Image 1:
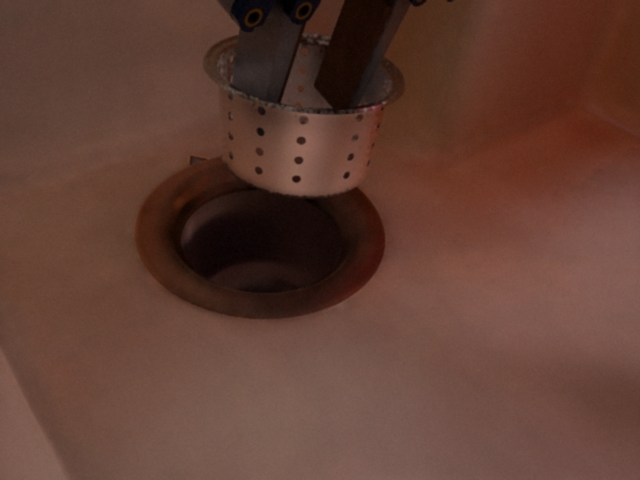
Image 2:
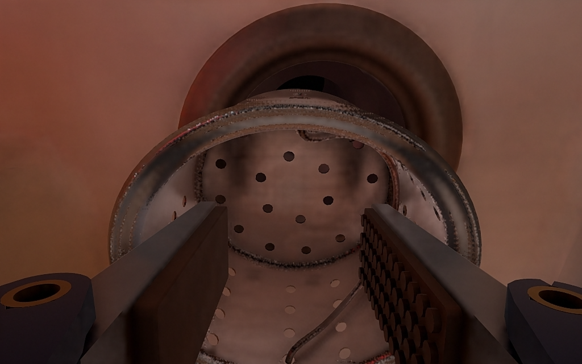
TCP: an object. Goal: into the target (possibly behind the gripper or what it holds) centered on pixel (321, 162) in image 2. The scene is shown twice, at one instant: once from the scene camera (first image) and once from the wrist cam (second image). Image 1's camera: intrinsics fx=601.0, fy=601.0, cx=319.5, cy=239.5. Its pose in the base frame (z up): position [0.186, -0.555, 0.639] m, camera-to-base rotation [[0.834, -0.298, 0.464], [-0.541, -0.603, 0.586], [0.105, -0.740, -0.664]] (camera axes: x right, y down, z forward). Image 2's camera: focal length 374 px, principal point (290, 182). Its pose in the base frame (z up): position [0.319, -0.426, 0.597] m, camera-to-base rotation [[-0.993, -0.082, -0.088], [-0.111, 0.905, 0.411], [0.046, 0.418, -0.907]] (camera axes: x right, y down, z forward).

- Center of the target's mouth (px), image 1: (263, 220)
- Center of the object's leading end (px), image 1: (295, 160)
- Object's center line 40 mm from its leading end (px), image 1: (305, 71)
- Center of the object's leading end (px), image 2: (295, 188)
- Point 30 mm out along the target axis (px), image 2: (333, 196)
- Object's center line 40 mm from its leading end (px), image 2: (292, 275)
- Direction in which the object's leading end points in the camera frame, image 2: [0.02, -0.46, 0.89]
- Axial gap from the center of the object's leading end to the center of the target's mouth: 31 mm
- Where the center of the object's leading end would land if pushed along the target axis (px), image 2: (290, 153)
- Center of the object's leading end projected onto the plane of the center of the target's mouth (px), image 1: (290, 215)
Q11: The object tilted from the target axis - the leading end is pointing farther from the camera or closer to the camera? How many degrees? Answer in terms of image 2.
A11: Closer, 2 deg
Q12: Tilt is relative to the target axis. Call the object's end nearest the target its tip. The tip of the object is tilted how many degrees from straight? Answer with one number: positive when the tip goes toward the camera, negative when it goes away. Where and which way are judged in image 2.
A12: +2°
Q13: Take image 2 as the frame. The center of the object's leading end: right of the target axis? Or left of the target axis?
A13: Left
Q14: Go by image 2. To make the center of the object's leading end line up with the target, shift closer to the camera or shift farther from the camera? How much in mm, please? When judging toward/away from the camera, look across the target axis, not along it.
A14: Farther, 7 mm
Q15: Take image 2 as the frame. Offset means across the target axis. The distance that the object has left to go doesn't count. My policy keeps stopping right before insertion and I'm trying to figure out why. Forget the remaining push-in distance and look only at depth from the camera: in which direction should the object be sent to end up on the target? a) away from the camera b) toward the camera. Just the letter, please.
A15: a
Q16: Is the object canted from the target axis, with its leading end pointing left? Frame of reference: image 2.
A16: No
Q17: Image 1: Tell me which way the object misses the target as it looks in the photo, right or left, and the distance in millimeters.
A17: Right, 12 millimeters
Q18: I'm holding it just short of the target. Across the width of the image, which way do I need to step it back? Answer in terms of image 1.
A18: To the left.
